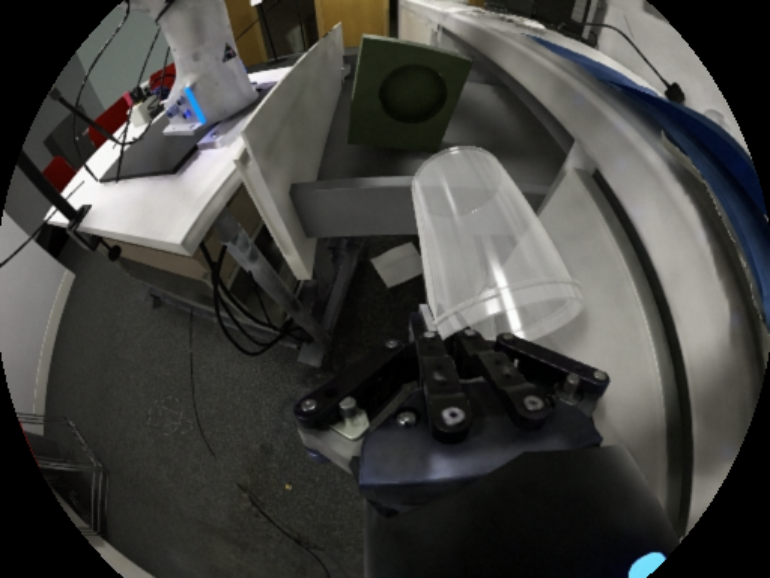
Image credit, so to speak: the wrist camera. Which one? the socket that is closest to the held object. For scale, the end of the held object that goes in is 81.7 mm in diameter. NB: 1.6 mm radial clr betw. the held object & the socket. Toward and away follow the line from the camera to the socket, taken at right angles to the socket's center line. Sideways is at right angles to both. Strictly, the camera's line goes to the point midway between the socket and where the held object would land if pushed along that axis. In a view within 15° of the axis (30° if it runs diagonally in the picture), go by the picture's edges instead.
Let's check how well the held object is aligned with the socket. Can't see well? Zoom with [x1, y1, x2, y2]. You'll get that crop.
[240, 0, 610, 370]
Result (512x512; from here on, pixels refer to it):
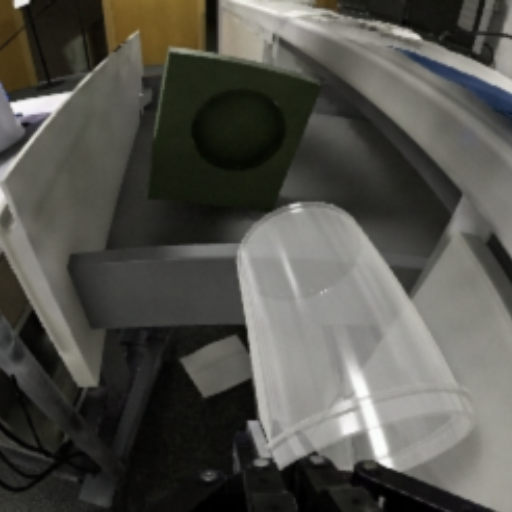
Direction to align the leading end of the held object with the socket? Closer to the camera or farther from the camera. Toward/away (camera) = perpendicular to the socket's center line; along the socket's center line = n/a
closer
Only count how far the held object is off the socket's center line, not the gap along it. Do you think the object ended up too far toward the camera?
No
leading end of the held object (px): (300, 254)
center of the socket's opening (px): (239, 131)
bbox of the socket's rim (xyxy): [191, 88, 285, 170]
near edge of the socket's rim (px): (217, 93)
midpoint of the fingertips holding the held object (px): (264, 439)
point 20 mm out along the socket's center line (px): (243, 139)
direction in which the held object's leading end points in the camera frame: [-0.11, -0.88, 0.46]
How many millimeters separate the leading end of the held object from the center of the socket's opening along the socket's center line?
Hard to tell from this far: about 134 to 171 mm. A closer look would settle it.
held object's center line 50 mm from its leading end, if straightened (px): (325, 317)
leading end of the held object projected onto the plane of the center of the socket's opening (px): (248, 145)
